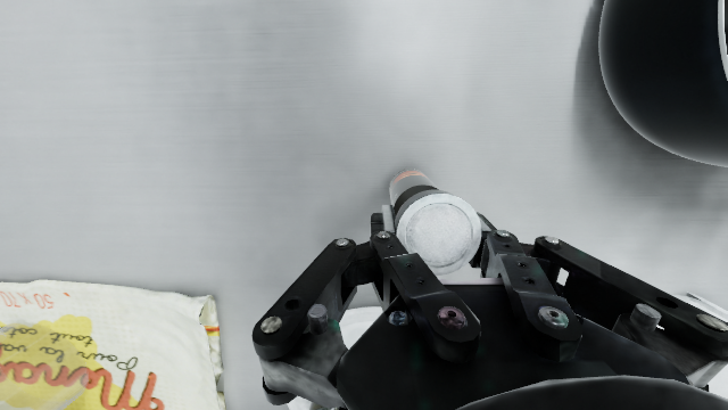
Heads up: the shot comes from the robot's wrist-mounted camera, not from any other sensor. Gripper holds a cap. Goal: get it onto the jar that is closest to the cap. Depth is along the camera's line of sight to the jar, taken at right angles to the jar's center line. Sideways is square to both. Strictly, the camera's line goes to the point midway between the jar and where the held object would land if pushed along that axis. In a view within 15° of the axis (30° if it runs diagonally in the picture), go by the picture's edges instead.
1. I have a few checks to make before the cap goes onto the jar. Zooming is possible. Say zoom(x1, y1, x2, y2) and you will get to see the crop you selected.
zoom(370, 130, 530, 290)
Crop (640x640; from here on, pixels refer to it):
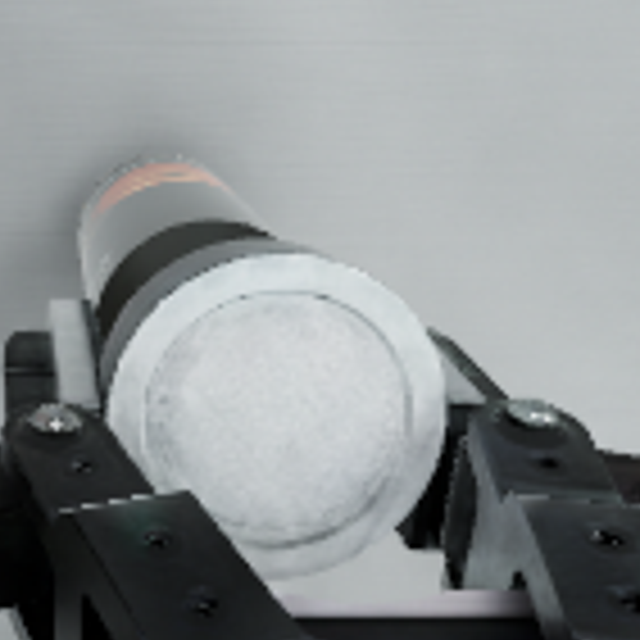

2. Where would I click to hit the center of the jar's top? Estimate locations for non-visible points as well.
(208, 332)

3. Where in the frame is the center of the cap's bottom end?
(250, 392)

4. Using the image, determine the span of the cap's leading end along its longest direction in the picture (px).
315

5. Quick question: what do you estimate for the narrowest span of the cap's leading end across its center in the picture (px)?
294

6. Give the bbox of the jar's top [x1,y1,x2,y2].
[92, 218, 325, 440]

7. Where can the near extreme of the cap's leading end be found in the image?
(181, 257)

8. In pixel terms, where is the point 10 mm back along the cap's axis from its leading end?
(271, 416)

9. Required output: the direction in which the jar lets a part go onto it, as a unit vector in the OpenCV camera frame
[0.06, -0.26, 0.96]

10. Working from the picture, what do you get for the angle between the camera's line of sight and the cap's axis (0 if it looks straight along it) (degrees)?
21

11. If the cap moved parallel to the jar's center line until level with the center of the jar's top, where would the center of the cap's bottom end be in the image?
(199, 295)

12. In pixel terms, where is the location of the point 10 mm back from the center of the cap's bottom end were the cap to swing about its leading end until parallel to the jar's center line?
(265, 420)

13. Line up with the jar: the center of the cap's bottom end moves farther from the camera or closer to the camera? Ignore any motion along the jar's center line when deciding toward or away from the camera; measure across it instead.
Farther

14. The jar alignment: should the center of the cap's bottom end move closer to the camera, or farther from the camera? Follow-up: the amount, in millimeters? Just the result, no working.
6.8 mm farther

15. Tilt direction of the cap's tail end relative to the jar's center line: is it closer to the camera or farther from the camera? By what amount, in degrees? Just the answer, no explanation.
1° closer

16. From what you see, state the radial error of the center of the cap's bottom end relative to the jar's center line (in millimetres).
6.9
